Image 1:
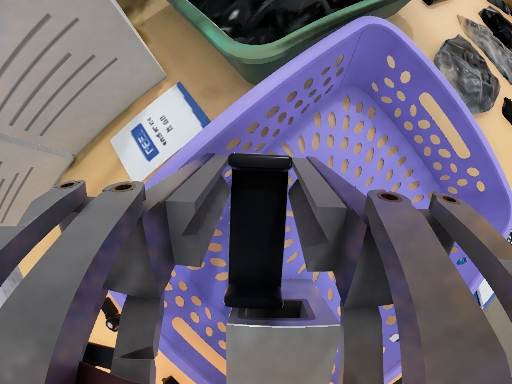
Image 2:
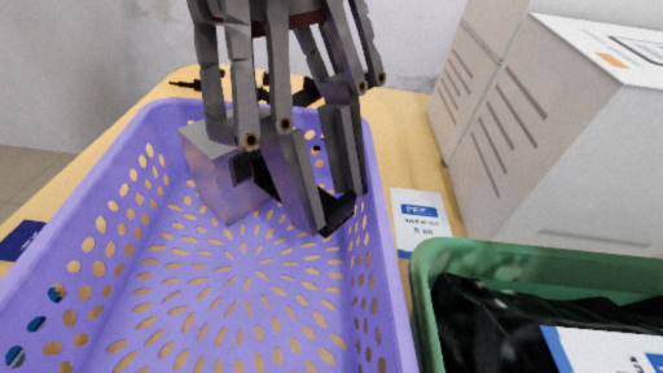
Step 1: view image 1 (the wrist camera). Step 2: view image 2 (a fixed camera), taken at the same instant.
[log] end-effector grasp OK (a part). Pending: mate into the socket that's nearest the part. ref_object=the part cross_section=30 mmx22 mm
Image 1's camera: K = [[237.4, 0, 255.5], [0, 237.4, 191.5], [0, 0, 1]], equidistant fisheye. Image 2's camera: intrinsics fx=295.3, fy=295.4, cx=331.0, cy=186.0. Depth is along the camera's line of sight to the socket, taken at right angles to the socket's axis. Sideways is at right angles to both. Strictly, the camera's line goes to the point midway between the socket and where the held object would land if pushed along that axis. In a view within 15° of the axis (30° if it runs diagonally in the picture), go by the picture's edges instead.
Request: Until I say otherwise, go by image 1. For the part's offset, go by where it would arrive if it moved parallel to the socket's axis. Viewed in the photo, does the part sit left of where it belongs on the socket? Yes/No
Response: Yes

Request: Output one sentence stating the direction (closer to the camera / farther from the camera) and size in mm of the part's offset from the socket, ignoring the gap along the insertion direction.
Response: The part is 6 mm farther from the camera.

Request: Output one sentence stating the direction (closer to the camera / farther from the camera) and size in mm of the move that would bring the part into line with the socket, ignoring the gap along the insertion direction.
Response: Move it 6 mm closer to the camera.

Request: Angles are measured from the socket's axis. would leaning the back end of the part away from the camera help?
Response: yes

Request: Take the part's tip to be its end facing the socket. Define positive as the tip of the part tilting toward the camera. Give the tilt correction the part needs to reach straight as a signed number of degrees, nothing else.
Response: 5

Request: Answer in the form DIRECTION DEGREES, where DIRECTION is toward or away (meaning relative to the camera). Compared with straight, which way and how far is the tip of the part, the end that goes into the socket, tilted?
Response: away 5
